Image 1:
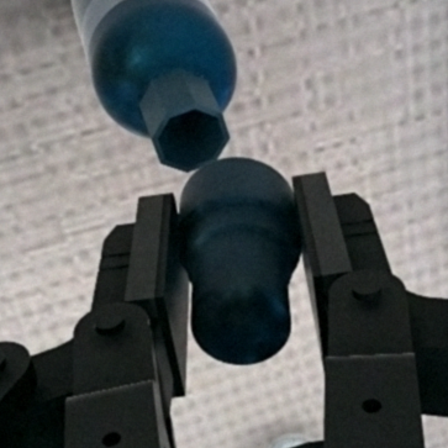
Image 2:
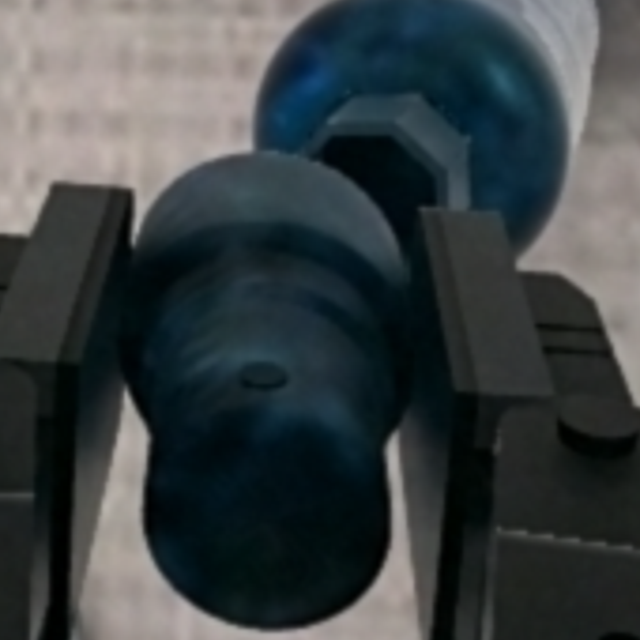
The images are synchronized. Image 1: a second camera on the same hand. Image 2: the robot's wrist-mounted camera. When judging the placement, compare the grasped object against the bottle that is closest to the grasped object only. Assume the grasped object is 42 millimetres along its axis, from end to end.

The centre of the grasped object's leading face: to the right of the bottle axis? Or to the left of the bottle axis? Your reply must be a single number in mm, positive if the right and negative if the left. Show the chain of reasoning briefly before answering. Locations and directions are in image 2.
Leading end at [267, 275], bottle at [364, 207]
Gap along the axis ≈ 29.1 mm
Pushed straight on, it lands at [326, 201]
Its miss has a component of 38.2 px to the left
Scale that way ≈ 9.5 px/mm
Offset = 38.2 / 9.5 = 4.0 mm
Answer: -4.0

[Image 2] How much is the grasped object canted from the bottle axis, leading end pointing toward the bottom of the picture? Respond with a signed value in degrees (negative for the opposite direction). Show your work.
Leading end at [267, 275]
30 mm back along its center line: [256, 437]
If it were straight, that would be at [183, 383]
The difference has a component of 51.5 px toward the bottom of the picture
At about 12.93 px/mm, that's 51.5 / 12.93 = 4.0 mm
Its back end leans asin(4.0 / 30) = 8° that way, so its leading end points toward the top of the picture
Answer: -8

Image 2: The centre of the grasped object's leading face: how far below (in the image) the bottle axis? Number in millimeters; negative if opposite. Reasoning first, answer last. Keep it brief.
Leading end at [267, 275], bottle at [364, 207]
Gap along the axis ≈ 29.1 mm
Pushed straight on, it lands at [326, 201]
Its miss has a component of 4.1 px toward the top of the picture
Scale that way ≈ 9.36 px/mm
Offset = 4.1 / 9.36 = 0.4 mm
Answer: -0.4

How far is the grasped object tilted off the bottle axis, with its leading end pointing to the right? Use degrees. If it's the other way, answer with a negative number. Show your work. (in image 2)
Leading end at [267, 275]
30 mm back along its center line: [256, 437]
If it were straight, that would be at [183, 383]
The difference has a component of 71.6 px to the right
At about 13.17 px/mm, that's 71.6 / 13.17 = 5.4 mm
Its back end leans asin(5.4 / 30) = 10° that way, so its leading end points to the left
Answer: -10
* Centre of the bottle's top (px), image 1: [191, 138]
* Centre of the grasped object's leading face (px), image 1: [238, 205]
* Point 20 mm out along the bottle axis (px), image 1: [209, 185]
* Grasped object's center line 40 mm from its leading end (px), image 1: [247, 323]
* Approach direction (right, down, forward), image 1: [-0.24, -0.53, 0.81]
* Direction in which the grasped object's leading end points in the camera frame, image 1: [-0.04, -0.46, 0.89]
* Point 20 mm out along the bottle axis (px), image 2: [330, 256]
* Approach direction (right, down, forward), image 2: [0.24, -0.15, 0.96]
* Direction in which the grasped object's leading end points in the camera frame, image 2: [0.06, -0.28, 0.96]
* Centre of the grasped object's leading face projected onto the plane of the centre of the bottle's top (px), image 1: [207, 135]
